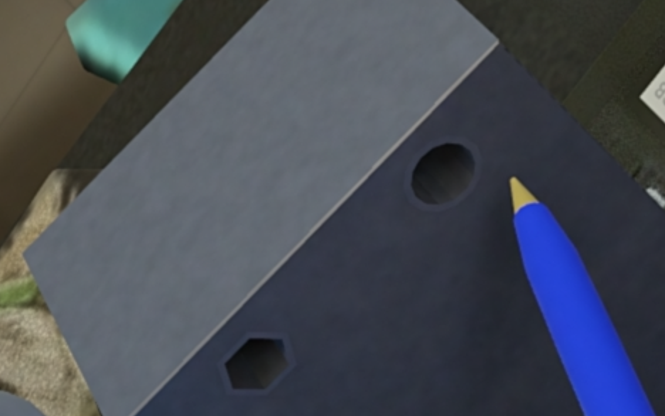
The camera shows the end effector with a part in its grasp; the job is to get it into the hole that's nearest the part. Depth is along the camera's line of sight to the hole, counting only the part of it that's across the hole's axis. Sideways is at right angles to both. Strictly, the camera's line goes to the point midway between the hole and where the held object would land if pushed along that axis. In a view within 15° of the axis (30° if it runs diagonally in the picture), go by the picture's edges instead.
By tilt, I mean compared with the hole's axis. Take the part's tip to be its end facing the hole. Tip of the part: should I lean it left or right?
Left.
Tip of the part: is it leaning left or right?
Right.
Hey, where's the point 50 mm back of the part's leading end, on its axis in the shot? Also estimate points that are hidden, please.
[605, 386]
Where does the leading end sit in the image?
[513, 180]
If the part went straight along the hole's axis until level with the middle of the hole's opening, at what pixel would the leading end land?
[485, 150]
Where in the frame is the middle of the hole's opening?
[443, 174]
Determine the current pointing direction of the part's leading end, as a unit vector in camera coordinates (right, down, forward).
[-0.30, -0.61, 0.73]
